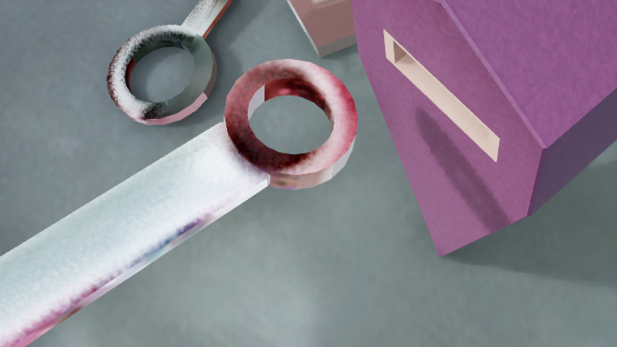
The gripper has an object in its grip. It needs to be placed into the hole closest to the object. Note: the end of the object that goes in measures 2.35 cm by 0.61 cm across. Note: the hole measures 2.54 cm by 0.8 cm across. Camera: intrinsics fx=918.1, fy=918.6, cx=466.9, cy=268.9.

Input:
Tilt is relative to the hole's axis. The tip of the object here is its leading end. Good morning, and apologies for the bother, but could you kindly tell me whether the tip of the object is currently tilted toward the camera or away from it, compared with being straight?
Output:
Away

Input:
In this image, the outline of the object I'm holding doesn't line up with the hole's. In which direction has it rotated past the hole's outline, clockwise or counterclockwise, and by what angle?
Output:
Clockwise, 6.5°.

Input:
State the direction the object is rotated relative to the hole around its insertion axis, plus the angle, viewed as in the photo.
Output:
clockwise, 6.5°

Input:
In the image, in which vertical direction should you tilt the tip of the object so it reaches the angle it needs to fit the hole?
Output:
Up

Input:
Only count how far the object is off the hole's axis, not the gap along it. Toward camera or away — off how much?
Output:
7.9 mm away from the camera.

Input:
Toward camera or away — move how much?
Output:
7.9 mm toward the camera.

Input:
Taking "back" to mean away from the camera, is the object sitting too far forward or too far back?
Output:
too far back

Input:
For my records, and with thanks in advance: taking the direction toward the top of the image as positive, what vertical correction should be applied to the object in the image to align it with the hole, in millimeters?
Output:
-11.8 mm

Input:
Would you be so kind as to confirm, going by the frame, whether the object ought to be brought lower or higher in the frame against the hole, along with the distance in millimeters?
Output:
Lower, 11.8 mm
